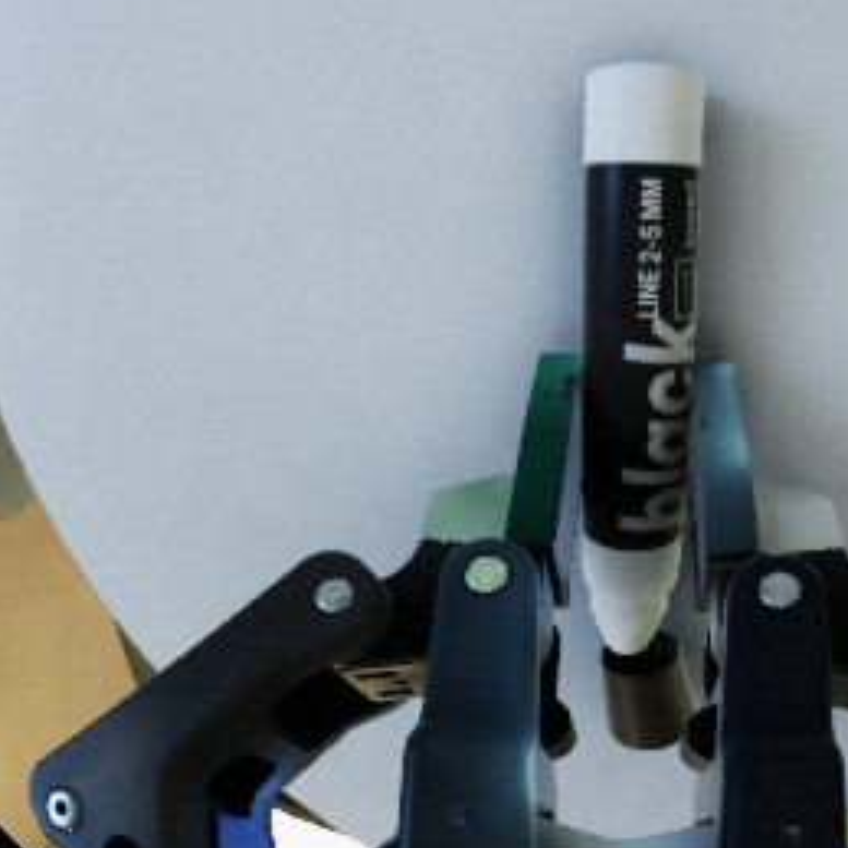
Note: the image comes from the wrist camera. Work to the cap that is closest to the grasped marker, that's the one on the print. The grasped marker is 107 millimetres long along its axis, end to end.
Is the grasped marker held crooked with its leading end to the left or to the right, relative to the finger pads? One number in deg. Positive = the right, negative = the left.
0

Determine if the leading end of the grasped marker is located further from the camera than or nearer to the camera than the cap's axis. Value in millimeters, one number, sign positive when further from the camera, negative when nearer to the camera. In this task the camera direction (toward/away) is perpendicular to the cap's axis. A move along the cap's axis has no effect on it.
0

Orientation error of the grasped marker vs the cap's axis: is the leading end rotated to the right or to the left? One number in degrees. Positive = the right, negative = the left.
-9

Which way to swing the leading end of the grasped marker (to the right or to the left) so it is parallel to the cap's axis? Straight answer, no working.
right

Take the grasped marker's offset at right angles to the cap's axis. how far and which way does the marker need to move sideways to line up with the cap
2 mm right

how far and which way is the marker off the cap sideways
2 mm left

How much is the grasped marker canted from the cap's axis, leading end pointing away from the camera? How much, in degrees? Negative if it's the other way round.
+1
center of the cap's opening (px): (639, 652)
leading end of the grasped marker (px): (627, 641)
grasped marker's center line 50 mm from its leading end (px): (635, 417)
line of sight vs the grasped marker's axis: 49 degrees
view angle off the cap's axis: 49 degrees
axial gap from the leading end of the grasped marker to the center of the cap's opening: 4 mm
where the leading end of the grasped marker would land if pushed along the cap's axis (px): (629, 653)
